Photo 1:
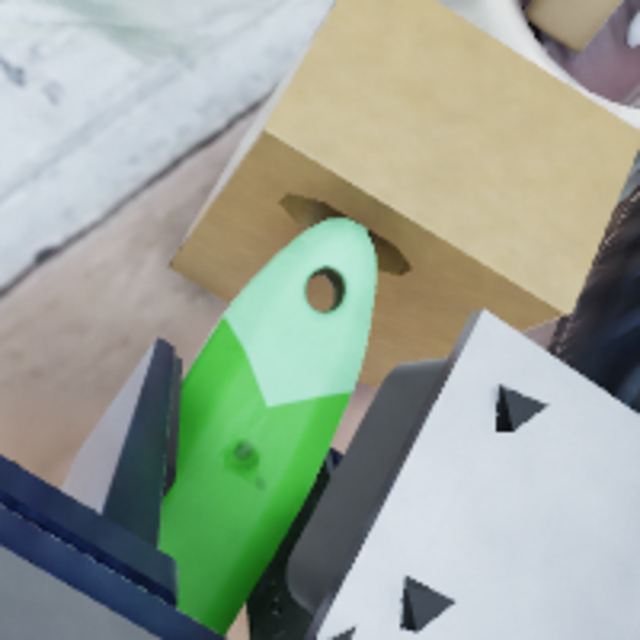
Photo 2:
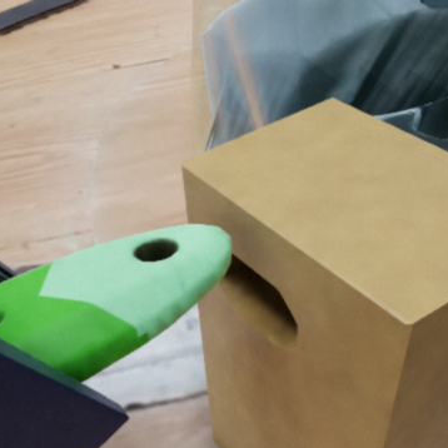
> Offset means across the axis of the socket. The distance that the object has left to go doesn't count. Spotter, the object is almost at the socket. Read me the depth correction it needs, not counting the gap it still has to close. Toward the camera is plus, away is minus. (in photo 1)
-17.2 mm
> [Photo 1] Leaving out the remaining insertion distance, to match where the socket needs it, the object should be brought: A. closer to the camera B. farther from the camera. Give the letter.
B
